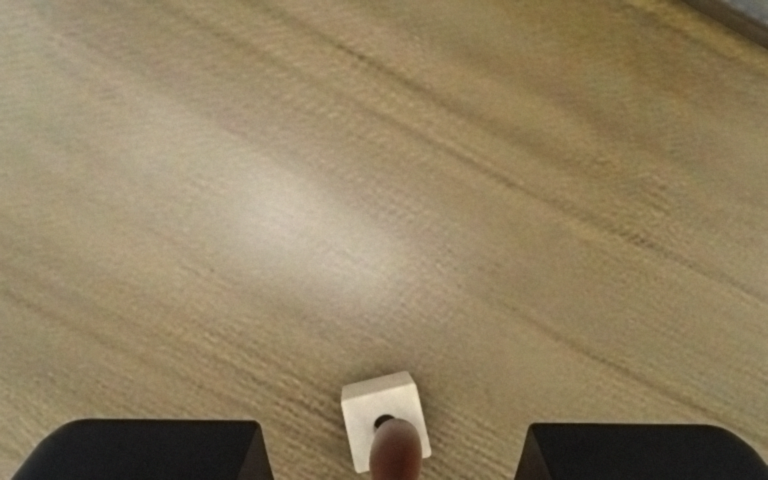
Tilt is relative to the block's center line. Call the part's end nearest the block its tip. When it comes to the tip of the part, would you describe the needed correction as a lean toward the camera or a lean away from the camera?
Away
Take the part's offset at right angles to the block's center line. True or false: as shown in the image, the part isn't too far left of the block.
True
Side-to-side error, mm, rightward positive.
3 mm
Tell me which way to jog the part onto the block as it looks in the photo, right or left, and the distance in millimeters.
Left, 3 millimeters
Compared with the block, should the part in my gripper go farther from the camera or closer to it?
It should go closer to the camera.
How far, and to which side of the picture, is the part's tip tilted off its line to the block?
5.8° to the right
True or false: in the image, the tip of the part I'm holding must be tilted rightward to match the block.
False
